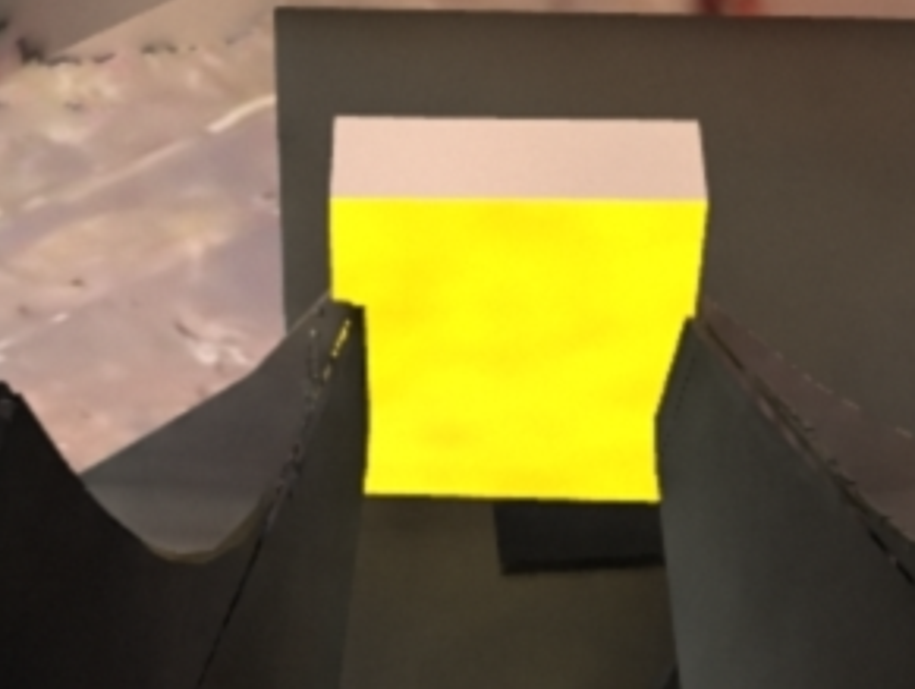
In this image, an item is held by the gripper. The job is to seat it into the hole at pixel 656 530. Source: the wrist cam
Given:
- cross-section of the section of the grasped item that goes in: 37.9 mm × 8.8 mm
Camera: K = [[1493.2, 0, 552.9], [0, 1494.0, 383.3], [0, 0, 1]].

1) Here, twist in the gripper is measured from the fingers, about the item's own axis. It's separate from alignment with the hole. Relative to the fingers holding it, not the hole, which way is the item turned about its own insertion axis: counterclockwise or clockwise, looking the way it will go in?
Counterclockwise
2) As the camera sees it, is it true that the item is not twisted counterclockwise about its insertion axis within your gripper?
No
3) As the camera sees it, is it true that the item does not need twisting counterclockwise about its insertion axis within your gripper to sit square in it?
Yes
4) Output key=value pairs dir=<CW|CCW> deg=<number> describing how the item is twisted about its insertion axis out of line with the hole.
dir=CW deg=5
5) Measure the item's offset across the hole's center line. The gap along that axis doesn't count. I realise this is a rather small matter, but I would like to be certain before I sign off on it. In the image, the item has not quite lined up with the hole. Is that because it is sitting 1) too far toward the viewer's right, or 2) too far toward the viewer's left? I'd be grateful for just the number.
2
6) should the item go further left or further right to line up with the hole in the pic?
further right
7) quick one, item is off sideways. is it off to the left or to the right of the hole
to the left
